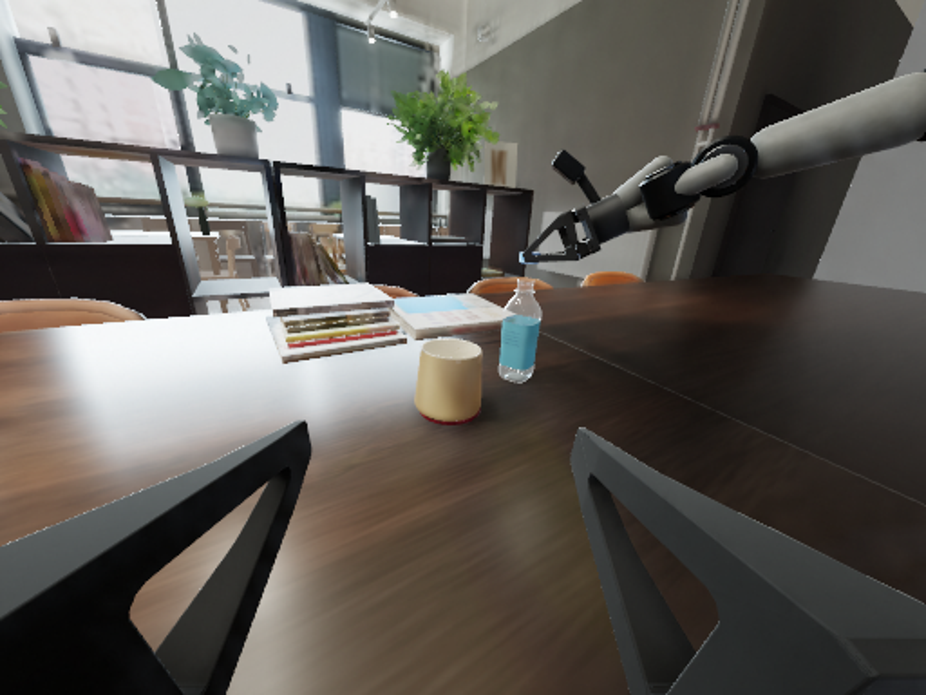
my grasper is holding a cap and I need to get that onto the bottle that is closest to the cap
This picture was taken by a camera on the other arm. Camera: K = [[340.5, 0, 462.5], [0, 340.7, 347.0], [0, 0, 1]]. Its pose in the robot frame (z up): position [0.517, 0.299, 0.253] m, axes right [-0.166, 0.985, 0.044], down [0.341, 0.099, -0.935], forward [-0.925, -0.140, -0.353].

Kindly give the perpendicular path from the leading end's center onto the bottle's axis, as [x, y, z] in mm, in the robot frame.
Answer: [6.3, -2.3, 0.0]
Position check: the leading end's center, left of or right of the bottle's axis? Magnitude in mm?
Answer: Unclear from this view: somewhere between 7.0 mm left and 6.0 mm right. I'd look again from closer, or from another side.
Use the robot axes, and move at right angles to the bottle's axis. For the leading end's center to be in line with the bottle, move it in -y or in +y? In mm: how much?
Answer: Unclear from this view: somewhere between 4.0 mm -y and 8.0 mm +y. A closer look or another angle would help.
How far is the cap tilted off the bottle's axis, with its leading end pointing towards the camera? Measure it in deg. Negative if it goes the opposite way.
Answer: +1
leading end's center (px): (529, 262)
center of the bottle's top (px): (525, 280)
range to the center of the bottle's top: 55.3 cm
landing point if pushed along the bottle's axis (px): (527, 280)
